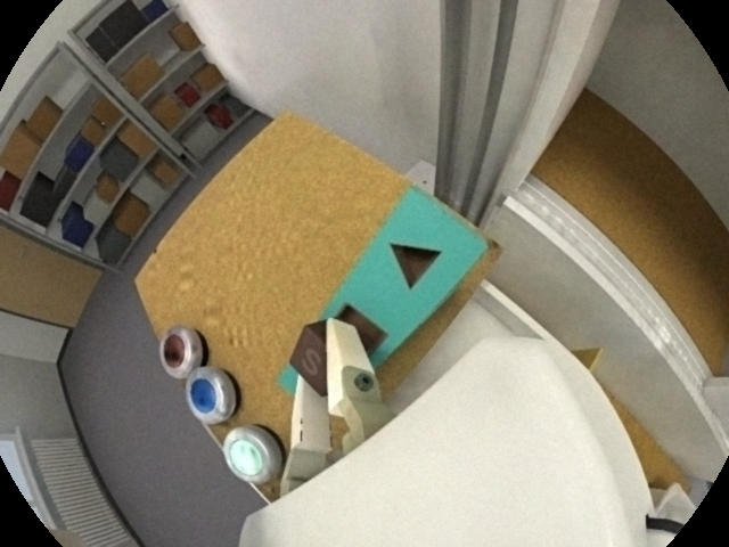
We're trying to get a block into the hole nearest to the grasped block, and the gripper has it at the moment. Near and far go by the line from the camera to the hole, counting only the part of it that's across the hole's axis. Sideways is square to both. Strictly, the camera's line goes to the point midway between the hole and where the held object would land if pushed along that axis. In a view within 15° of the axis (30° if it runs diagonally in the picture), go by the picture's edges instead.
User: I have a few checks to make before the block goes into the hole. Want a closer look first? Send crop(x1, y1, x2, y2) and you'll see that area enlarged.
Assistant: crop(280, 290, 410, 420)
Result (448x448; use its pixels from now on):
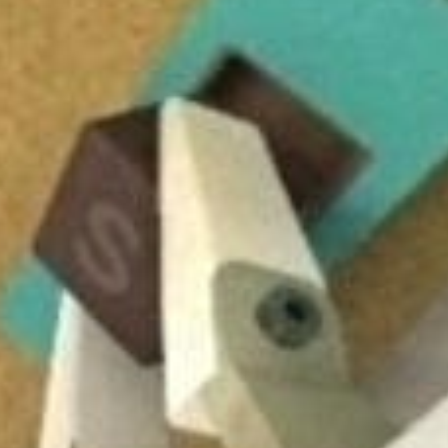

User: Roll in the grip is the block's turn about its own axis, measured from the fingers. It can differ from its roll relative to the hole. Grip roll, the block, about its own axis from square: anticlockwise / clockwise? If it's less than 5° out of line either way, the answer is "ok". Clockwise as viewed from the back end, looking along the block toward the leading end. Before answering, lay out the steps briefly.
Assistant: Across its leading end, its midline runs from [169, 149] to [287, 255]
Square in the fingers, that would run from [173, 142] to [282, 262]
So it's rolled about 7° anticlockwise
So: anticlockwise

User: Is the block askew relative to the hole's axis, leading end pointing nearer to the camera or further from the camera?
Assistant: further

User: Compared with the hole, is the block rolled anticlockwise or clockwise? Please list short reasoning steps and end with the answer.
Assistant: Across its leading end, its midline runs from [169, 149] to [287, 255]
Matched to the hole, that would run from [175, 139] to [280, 264]
So it's rolled about 10° anticlockwise
So: anticlockwise

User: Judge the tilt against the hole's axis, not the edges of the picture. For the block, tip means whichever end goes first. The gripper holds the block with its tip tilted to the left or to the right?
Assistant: The tip is tilted to the right.

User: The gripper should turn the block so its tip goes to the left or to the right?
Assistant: So the tip goes to the left.

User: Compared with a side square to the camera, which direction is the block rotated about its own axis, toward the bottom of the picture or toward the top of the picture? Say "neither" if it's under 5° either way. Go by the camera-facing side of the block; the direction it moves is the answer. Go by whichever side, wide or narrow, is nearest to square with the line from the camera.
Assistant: up

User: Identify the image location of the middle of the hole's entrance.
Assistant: [255, 155]

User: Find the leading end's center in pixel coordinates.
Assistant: [226, 201]

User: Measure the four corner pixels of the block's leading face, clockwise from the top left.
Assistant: [201, 86], [327, 193], [251, 311], [140, 206]

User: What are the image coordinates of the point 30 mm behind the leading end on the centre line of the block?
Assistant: [117, 247]

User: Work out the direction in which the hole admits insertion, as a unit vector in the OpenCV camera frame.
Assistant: [0.33, -0.32, 0.89]

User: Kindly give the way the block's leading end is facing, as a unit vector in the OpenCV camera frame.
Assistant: [0.54, -0.05, 0.84]

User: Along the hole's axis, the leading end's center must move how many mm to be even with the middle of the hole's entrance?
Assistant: 16.5 mm

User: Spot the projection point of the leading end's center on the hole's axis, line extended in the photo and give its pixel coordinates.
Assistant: [223, 199]

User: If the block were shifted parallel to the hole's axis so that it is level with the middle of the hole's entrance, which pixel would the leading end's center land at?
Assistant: [258, 157]
